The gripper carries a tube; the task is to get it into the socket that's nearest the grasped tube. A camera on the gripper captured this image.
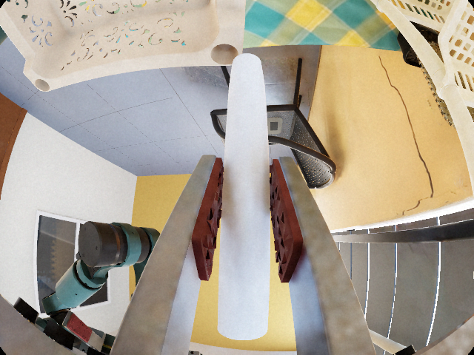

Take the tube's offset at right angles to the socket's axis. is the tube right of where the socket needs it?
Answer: yes
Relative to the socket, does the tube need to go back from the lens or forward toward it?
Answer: Back from the lens, 4.8 mm.
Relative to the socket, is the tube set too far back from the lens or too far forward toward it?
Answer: Too far forward toward the lens, 4.8 mm.
